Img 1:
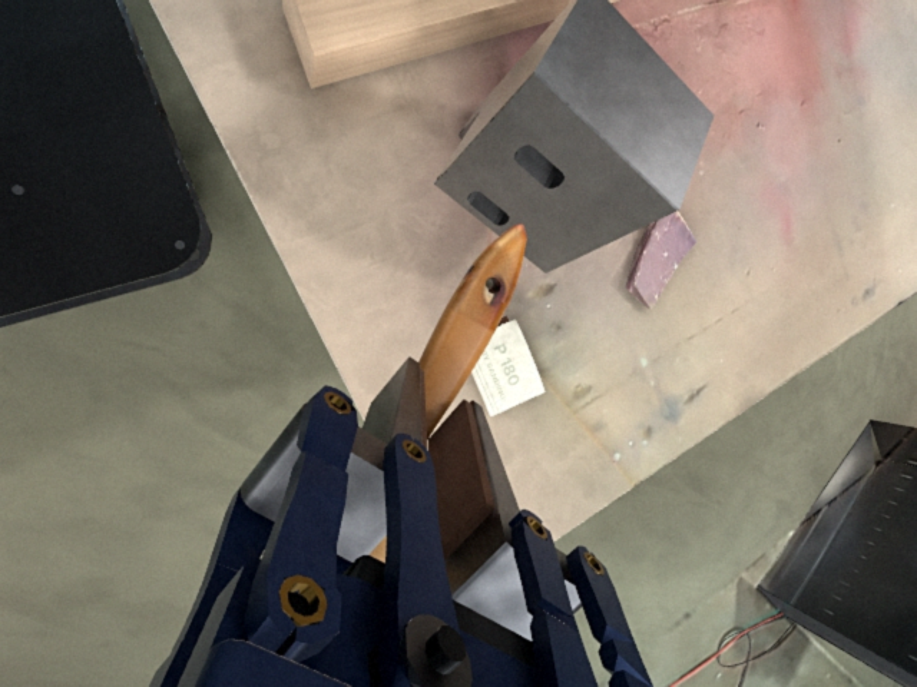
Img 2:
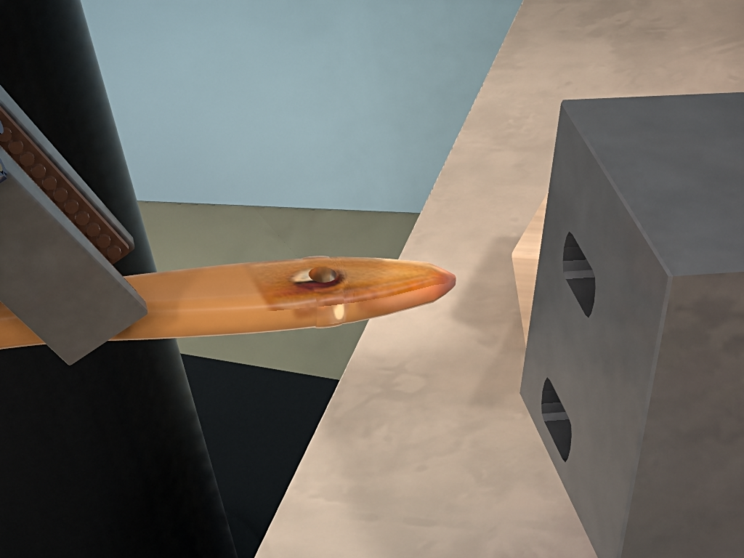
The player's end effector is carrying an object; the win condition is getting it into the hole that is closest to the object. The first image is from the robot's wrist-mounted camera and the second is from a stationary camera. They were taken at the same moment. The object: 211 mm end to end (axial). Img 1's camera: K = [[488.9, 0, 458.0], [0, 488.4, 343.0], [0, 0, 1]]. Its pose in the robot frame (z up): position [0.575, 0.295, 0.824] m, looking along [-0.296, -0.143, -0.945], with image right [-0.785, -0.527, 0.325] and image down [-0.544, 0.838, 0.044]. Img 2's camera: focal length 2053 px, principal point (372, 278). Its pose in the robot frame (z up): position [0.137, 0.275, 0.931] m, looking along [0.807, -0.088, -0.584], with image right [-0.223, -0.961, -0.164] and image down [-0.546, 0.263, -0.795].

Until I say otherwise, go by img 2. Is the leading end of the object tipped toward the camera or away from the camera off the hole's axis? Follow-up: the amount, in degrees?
Toward, 1 degree

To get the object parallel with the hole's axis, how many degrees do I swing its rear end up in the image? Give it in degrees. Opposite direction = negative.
+1

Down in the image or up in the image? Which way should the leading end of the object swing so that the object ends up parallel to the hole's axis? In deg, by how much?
Down, 1 degree

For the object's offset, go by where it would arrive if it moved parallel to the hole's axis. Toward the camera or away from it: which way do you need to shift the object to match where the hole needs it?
Away

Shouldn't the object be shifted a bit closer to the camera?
No
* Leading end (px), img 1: (521, 225)
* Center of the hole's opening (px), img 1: (539, 167)
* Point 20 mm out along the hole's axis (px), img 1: (521, 201)
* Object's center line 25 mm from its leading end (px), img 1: (494, 274)
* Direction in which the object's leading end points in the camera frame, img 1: [0.45, -0.83, 0.35]
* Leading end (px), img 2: (454, 280)
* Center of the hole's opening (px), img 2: (578, 274)
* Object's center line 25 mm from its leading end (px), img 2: (351, 288)
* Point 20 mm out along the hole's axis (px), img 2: (499, 279)
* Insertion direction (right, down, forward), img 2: [0.97, -0.06, 0.23]
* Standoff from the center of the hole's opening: 32.4 mm
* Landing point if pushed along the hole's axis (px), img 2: (585, 271)
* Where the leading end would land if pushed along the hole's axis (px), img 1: (550, 170)
